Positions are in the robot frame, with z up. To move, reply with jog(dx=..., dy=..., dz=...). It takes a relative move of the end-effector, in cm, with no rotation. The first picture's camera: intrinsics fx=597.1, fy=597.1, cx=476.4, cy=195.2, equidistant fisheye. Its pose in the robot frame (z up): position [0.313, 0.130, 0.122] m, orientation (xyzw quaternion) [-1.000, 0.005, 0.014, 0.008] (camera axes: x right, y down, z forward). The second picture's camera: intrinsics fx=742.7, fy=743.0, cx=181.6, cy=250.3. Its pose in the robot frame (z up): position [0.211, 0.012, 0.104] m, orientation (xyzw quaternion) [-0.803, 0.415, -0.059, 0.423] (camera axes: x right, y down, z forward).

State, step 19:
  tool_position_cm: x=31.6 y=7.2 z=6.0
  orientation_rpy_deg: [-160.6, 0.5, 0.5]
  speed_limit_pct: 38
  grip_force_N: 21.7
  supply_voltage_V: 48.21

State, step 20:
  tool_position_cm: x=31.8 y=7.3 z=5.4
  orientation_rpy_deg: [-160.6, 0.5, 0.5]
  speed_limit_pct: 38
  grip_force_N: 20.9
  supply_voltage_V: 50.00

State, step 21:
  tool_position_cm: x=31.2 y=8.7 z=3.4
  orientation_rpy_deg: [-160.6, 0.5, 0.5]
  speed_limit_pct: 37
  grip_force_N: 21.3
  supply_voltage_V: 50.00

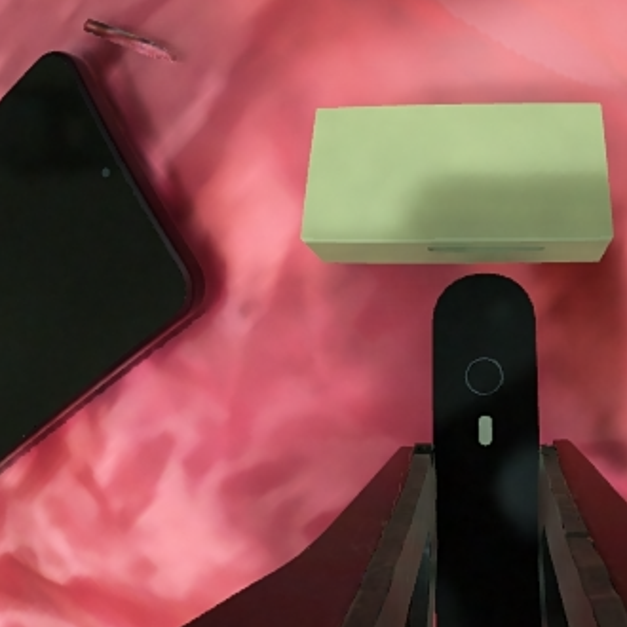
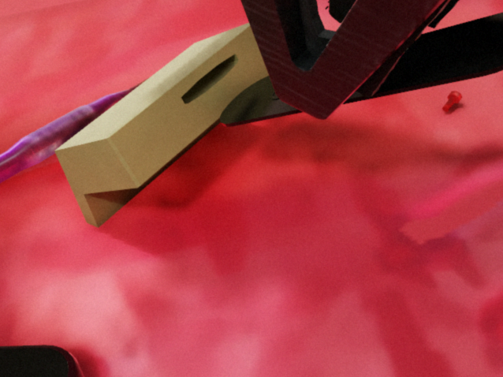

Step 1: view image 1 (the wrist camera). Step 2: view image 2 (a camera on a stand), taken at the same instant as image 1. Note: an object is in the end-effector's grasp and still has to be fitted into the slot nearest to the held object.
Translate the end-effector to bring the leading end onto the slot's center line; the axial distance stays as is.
jog(dx=0.1, dy=0.3, dz=0.6)

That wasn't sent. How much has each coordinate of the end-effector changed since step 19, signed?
x=-0.4 y=1.5 z=-2.6
